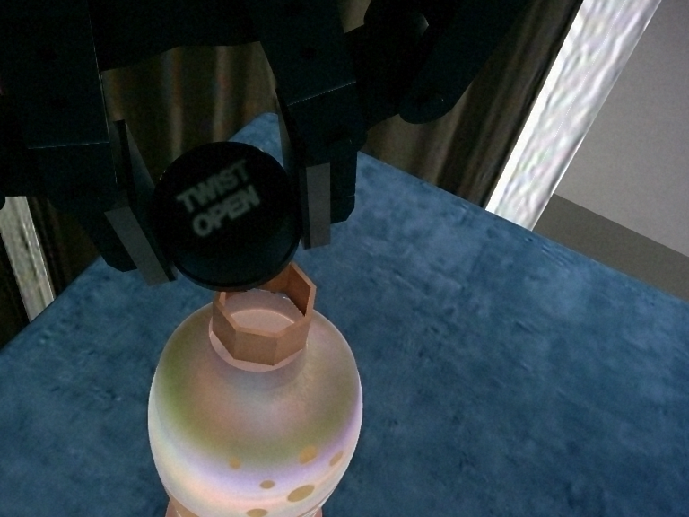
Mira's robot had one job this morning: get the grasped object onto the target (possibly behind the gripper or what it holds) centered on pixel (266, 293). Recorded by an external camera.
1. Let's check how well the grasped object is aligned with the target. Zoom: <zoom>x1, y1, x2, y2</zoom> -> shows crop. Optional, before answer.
<zoom>120, 90, 390, 360</zoom>
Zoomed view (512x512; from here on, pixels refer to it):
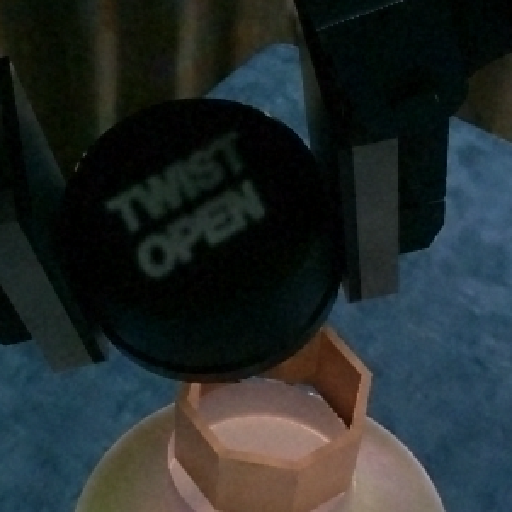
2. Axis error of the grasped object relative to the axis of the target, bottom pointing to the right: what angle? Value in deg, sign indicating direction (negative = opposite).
8.9
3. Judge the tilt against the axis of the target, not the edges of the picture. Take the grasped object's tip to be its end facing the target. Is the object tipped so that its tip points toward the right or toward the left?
Its tip points toward the right.
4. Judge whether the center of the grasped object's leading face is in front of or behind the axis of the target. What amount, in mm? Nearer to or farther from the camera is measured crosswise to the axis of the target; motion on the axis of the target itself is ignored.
6 mm behind
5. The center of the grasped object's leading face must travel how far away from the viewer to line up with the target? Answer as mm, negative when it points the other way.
-6
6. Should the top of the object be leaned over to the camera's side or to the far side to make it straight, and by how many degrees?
To the far side, 13.8 degrees.
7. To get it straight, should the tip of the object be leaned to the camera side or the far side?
Lean it 13.8° to the camera side.
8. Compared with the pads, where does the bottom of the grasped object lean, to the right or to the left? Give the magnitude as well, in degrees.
0.1° right
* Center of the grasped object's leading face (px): [215, 267]
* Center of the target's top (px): [276, 386]
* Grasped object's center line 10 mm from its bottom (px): [204, 228]
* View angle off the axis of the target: 36.8°
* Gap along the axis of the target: 17 mm
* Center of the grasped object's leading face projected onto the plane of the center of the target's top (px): [210, 348]
